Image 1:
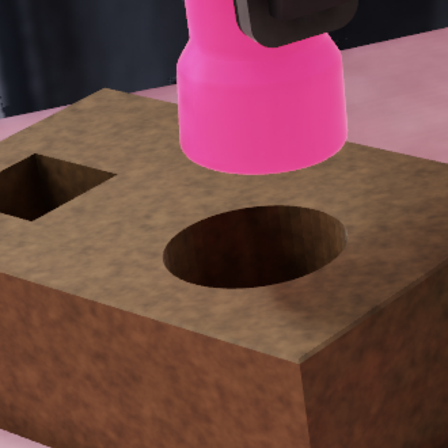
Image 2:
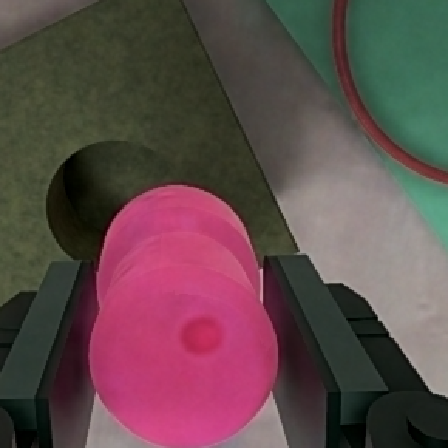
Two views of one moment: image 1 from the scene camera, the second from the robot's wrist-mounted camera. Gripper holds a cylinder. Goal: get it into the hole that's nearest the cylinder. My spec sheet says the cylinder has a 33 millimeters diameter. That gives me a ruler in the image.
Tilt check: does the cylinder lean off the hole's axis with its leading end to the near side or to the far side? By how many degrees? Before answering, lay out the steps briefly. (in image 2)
If it were straight, the cylinder would be seen about 24° from end-on
It's seen about 20° from end-on
Its back end leans 24 - 20 = 4° to the near side, so its leading end points to the far side
Answer: far side, 4°

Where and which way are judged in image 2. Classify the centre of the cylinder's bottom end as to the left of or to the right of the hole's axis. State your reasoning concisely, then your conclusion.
Leading end at [176, 254], hole at [116, 208]
Gap along the axis ≈ 28.1 mm
Pushed straight in, it lands at [172, 211]
Its miss has a component of 56.7 px right
Scale that way ≈ 3.63 px/mm
Offset = 56.7 / 3.63 = 15.6 mm
Answer: right

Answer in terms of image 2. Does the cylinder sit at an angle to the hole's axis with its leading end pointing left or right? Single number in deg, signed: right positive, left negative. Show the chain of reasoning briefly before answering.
Leading end at [176, 254]
30 mm back along its center line: [180, 315]
If it were straight, that would be at [182, 327]
The difference has a component of 2.7 px left
At about 5.75 px/mm, that's 2.7 / 5.75 = 0.5 mm
Its back end leans asin(0.5 / 30) = 1° that way, so its leading end points right
Answer: +1
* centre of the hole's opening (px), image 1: [254, 245]
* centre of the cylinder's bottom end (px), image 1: [264, 147]
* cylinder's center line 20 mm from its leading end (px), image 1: [258, 50]
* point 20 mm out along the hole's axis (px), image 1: [243, 157]
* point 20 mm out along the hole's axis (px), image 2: [110, 237]
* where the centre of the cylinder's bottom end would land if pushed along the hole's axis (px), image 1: [281, 274]
